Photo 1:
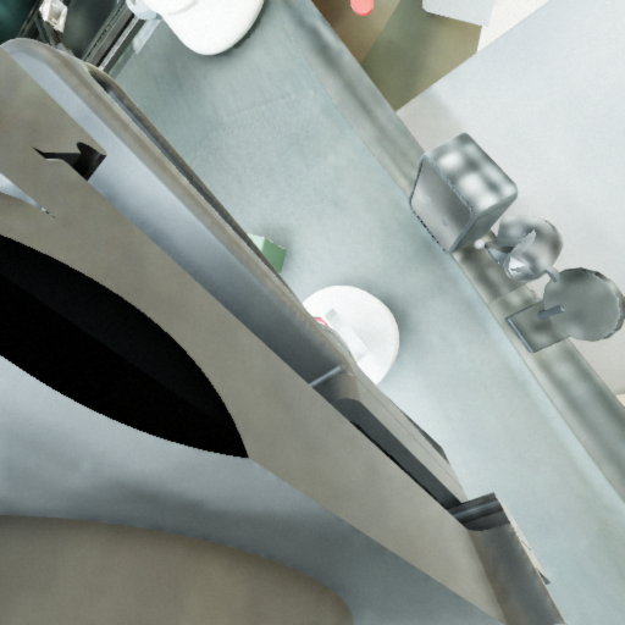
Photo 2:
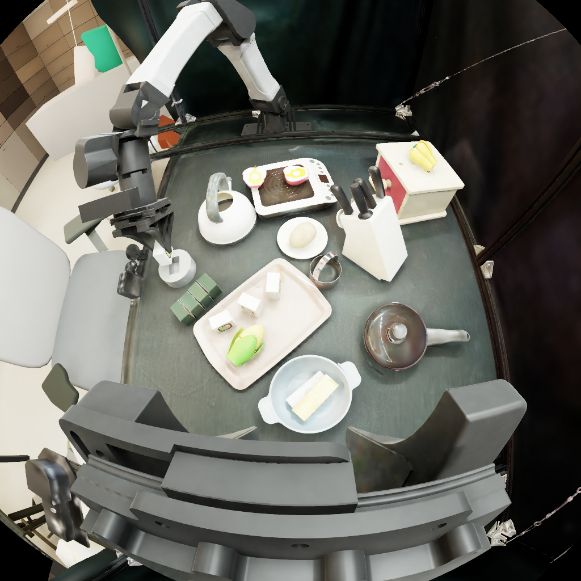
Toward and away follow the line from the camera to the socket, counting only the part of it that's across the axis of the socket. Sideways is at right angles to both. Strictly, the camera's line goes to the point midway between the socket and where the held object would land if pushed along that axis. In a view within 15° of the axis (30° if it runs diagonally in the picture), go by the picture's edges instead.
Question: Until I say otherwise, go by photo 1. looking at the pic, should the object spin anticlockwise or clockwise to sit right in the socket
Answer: anticlockwise

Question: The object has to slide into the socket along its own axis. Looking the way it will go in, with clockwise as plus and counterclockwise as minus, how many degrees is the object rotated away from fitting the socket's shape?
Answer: +4°
